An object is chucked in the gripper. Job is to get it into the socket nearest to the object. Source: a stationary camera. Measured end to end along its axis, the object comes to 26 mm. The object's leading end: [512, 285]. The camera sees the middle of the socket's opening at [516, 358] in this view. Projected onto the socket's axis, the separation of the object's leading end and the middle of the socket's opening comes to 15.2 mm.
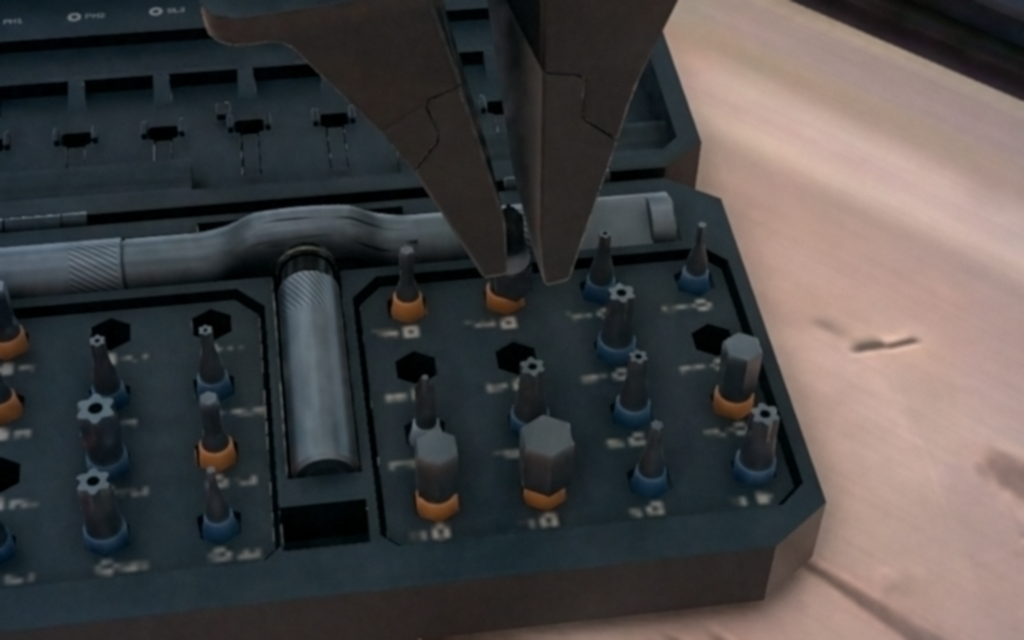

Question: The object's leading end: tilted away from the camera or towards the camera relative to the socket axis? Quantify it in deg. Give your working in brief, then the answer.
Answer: Leading end at [512, 285]
20 mm back along its center line: [509, 226]
If it were straight, that would be at [515, 200]
The difference has a component of 23.4 px towards the camera
At about 4.17 px/mm, that's 23.4 / 4.17 = 5.6 mm
Its top leans asin(5.6 / 20) = 16° that way, so its leading end points away from the camera
Answer: away, 16°
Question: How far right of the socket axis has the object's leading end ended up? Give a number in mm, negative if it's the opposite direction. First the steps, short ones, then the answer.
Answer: Leading end at [512, 285], socket at [516, 358]
Gap along the axis ≈ 15.2 mm
Pushed straight in, it lands at [510, 345]
Its miss has a component of 6.3 px left
Scale that way ≈ 5.6 px/mm
Offset = 6.3 / 5.6 = 1.1 mm
Answer: -1.1
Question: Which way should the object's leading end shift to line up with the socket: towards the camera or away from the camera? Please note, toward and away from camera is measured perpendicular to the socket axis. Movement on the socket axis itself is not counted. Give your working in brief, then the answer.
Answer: Leading end at [512, 285], socket at [516, 358]
Gap along the axis ≈ 15.2 mm
Pushed straight in, it lands at [510, 345]
Its miss has a component of 12.4 px away from the camera
Scale that way ≈ 4.12 px/mm
Offset = 12.4 / 4.12 = 3.0 mm
Answer: towards
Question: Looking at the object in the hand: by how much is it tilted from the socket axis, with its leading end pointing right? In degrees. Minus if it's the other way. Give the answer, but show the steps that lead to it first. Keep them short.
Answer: Leading end at [512, 285]
20 mm back along its center line: [509, 226]
If it were straight, that would be at [515, 200]
The difference has a component of 5.0 px left
At about 6.13 px/mm, that's 5.0 / 6.13 = 0.8 mm
Its top leans asin(0.8 / 20) = 2° that way, so its leading end points right
Answer: 2
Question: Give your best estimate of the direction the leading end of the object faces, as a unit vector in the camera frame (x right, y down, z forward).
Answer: [0.03, 0.46, 0.89]
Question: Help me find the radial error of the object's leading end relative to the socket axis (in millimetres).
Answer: 3.2 mm
